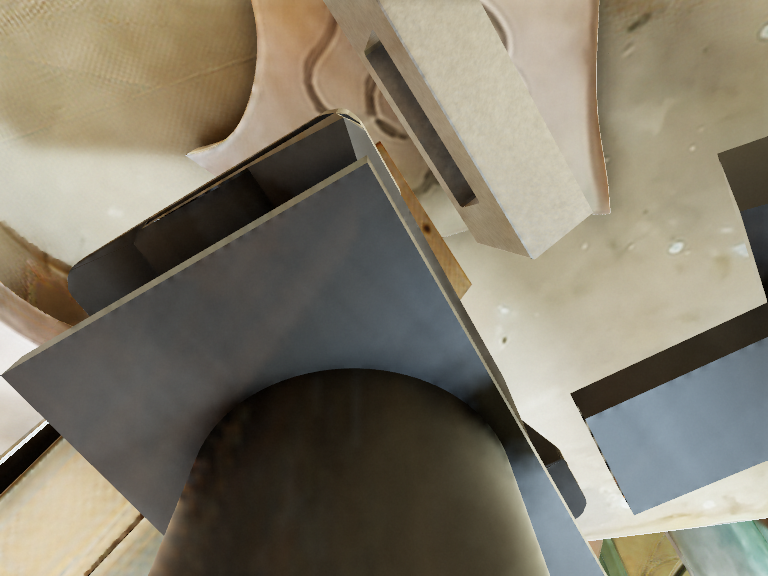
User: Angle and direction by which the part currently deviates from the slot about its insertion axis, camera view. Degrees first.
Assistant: 2° clockwise
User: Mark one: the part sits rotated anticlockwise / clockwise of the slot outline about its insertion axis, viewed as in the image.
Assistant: clockwise
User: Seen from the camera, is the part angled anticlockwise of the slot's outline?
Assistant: No
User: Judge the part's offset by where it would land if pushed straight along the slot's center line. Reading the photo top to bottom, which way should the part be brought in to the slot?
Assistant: Toward the top
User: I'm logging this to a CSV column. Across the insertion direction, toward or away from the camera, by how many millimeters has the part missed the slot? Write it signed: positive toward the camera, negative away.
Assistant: -13
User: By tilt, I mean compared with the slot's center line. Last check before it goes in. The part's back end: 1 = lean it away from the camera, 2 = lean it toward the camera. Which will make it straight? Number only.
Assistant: 1
